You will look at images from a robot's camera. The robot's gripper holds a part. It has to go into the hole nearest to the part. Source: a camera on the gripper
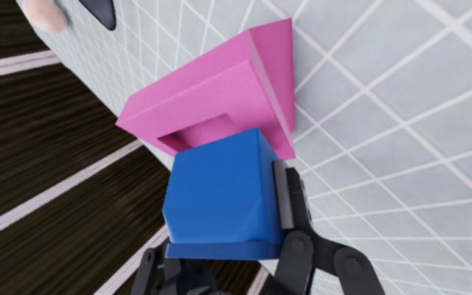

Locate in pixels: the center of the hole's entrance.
[213, 148]

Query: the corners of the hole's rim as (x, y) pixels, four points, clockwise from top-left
[155, 138], [226, 112], [262, 156], [205, 169]

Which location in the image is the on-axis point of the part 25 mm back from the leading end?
[234, 195]

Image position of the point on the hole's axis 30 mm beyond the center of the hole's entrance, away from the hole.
[209, 181]

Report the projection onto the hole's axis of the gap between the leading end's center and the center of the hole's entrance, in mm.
18

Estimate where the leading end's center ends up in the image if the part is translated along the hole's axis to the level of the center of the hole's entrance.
[235, 141]

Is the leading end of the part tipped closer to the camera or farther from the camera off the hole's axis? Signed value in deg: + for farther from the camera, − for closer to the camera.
1

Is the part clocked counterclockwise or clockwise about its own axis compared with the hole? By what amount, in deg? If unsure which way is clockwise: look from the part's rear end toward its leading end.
1° counterclockwise

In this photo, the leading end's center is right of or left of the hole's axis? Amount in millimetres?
18 mm right

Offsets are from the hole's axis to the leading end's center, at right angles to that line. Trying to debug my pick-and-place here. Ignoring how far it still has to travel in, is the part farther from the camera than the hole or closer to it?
Closer
